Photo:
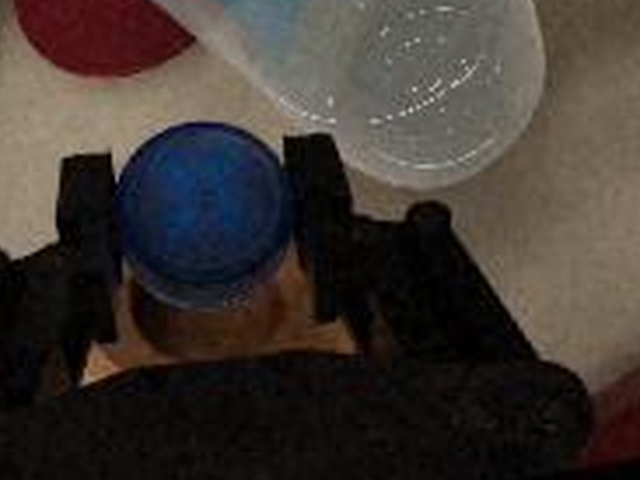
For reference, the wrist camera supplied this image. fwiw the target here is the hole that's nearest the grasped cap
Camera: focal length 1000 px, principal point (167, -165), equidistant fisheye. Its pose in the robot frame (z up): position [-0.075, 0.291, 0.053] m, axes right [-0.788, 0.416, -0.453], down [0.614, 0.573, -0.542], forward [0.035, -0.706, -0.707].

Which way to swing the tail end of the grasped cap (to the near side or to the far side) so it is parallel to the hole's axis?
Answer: Far side
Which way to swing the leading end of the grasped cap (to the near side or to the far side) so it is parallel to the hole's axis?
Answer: Near side
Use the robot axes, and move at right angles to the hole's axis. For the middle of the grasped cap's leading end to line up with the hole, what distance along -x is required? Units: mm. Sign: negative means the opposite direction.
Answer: -0.6
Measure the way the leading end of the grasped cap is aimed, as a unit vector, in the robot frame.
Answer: [0.40, -0.11, -0.91]
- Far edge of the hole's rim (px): (205, 225)
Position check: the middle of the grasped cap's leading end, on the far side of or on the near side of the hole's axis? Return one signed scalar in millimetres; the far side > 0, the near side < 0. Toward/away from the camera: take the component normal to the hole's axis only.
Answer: 2.1
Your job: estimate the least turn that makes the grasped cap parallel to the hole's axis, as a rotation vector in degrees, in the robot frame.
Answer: [6, -3, 3]
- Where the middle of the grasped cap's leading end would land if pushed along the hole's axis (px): (206, 284)
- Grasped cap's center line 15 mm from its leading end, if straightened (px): (203, 191)
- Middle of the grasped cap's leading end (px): (204, 230)
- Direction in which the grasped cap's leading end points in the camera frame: [0.05, 0.68, 0.74]
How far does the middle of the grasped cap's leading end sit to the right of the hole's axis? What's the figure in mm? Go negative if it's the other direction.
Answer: -0.2
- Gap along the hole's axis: 25.1 mm
